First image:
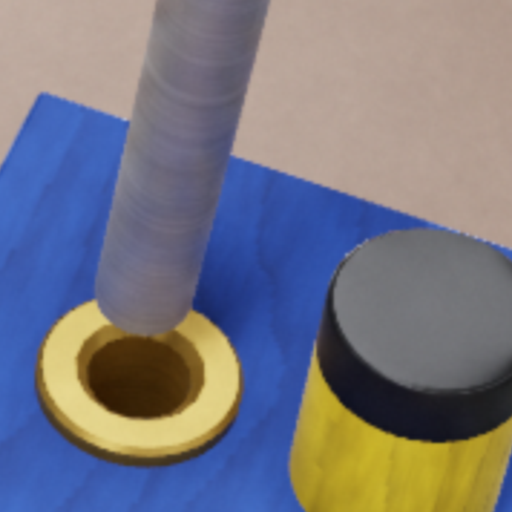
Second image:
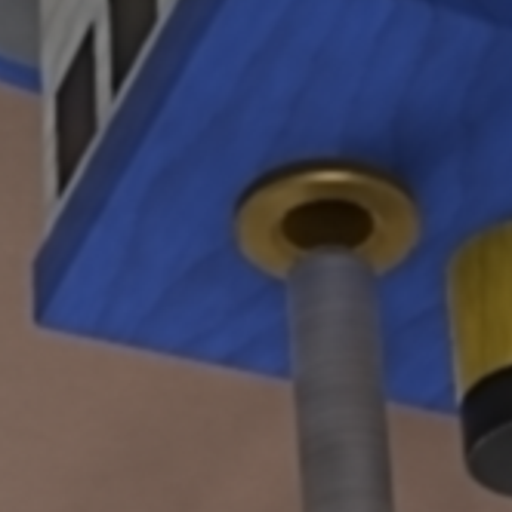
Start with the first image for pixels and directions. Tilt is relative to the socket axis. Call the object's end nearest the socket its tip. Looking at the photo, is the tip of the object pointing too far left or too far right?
It's pointing too far left.
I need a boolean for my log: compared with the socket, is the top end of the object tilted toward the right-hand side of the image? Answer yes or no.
yes
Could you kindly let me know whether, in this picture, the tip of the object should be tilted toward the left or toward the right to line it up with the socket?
The tip should be tilted toward the right.
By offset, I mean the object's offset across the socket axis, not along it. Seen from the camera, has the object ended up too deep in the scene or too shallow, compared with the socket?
Too deep
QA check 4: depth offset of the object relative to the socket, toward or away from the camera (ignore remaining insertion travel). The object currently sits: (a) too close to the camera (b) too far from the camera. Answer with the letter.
b
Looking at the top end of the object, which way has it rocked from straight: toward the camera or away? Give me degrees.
Toward the camera, 7°
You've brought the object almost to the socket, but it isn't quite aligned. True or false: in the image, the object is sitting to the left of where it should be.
True
